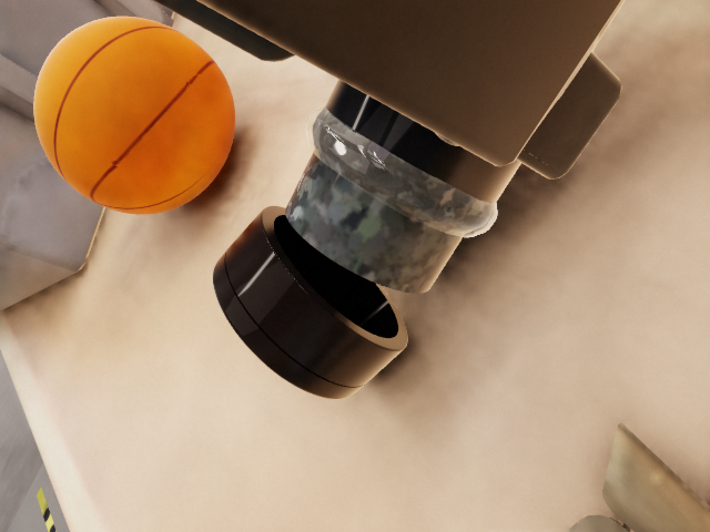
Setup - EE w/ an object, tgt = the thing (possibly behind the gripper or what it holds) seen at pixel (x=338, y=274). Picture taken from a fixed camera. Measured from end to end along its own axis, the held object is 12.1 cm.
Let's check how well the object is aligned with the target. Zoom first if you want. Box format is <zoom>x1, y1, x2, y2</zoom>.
<zoom>180, 90, 490, 400</zoom>
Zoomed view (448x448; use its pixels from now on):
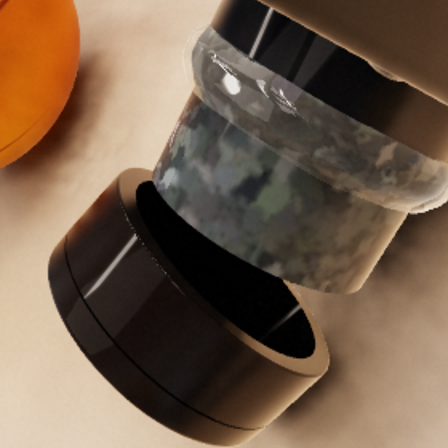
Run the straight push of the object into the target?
Not yet. Swing the object's back end 14° right and 5° away from the camera, pivoting on its leading end. Move the object 1.4 mm right and 1.4 mm towards the camera. Then push it straight in.
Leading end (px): x=260, y=223
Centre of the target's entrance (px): x=229, y=265
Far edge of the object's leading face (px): x=280, y=201
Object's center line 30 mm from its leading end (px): x=347, y=68
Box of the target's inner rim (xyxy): [135, 181, 315, 358]
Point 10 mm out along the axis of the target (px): x=268, y=226
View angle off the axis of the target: 73°
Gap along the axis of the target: 9.0 mm
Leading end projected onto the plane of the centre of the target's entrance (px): x=225, y=258
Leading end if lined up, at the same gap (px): x=264, y=230
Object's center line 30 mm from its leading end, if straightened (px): x=384, y=96
